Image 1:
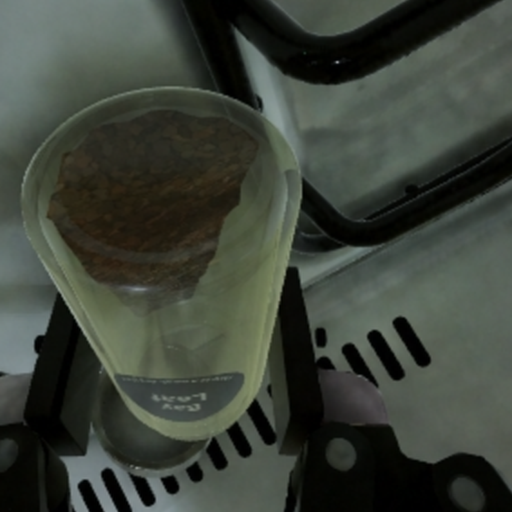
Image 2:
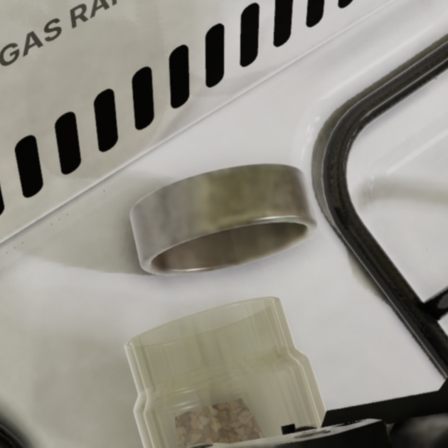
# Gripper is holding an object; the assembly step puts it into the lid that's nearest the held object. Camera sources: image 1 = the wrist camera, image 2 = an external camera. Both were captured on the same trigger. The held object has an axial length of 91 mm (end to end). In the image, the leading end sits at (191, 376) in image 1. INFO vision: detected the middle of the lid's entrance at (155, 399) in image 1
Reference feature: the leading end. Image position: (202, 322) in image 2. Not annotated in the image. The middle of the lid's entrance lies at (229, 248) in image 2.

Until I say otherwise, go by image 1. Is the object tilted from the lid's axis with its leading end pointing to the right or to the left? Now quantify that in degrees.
Right, 5.0 deg
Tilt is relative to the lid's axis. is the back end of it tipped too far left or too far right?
left
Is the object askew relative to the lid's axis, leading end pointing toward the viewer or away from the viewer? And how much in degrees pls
Away, 0.7 deg
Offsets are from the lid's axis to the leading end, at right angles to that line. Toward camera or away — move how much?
1.6 mm toward the camera.
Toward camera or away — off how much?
1.6 mm away from the camera.
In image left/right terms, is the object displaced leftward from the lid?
No
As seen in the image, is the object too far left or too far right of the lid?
Too far right
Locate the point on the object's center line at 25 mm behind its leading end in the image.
(186, 344)
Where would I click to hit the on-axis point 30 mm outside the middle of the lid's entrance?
(152, 366)
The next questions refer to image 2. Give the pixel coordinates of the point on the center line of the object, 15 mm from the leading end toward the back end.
(221, 384)
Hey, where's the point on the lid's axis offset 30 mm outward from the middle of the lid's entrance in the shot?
(258, 370)
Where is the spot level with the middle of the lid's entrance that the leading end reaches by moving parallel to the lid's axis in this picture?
(186, 253)
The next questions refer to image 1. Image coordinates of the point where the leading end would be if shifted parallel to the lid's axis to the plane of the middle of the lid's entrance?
(190, 393)
